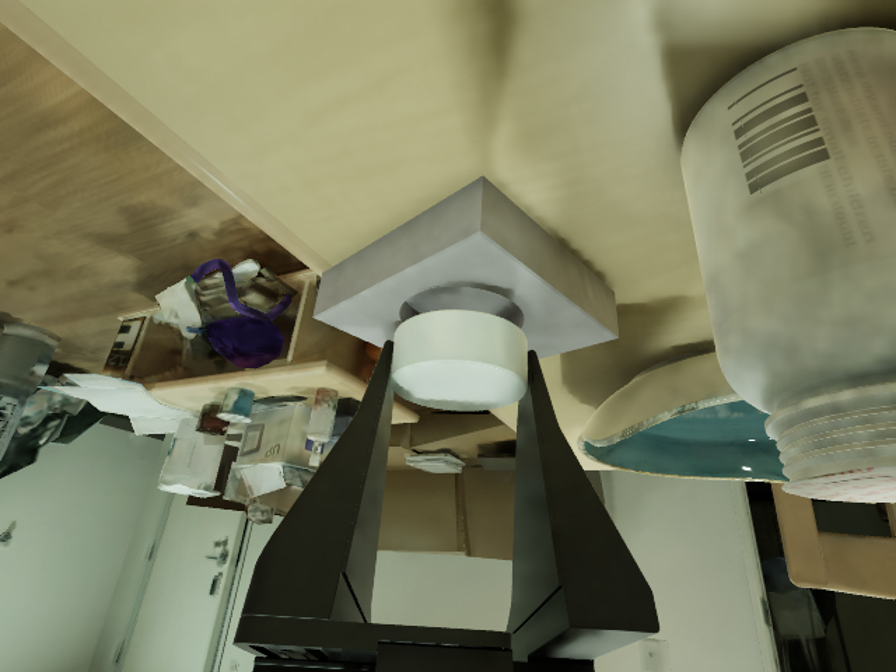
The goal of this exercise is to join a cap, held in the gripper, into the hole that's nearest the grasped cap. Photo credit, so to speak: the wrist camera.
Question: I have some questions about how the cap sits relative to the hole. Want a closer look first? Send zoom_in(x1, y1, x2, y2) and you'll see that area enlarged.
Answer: zoom_in(340, 180, 610, 450)
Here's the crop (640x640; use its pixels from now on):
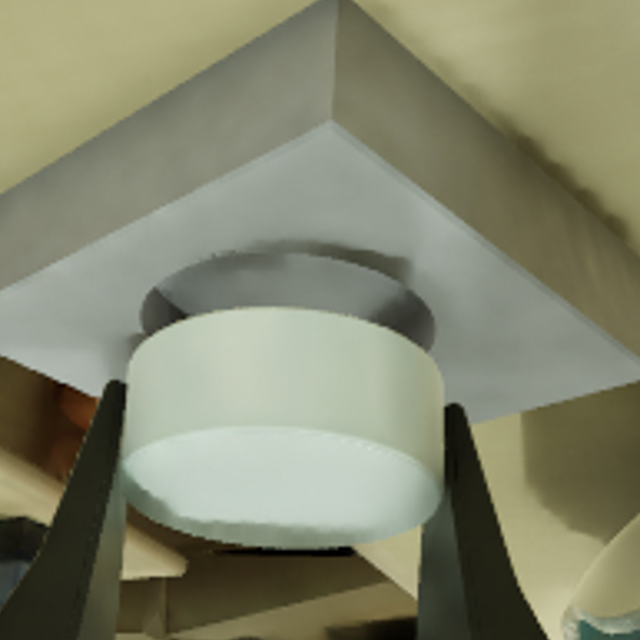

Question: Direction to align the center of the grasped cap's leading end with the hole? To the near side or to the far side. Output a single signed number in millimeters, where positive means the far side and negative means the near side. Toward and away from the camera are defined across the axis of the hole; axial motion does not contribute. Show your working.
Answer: Leading end at [284, 385], hole at [287, 331]
Gap along the axis ≈ 15.6 mm
Pushed straight in, it lands at [290, 289]
Its miss has a component of 42.1 px to the near side
Scale that way ≈ 3.17 px/mm
Offset = 42.1 / 3.17 = 13.3 mm
Answer: +13.3

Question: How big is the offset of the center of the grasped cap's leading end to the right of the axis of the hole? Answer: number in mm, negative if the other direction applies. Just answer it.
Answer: +0.1

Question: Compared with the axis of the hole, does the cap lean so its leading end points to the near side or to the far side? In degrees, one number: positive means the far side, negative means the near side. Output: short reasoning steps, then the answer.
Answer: Leading end at [284, 385]
10 mm back along its center line: [281, 450]
If it were straight, that would be at [280, 451]
The difference has a component of 0.6 px to the near side
At about 2.71 px/mm, that's 0.6 / 2.71 = 0.2 mm
Its back end leans asin(0.2 / 10) = 1° that way, so its leading end points to the far side
Answer: +1

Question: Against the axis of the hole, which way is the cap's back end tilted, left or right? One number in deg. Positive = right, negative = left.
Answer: +1

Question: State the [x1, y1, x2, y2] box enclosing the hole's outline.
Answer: [140, 253, 435, 393]

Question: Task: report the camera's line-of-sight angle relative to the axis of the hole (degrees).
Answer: 62

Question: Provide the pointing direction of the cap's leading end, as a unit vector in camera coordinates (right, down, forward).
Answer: [0.06, -0.89, 0.45]

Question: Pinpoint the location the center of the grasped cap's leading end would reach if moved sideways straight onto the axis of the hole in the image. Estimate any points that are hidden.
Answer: [281, 422]
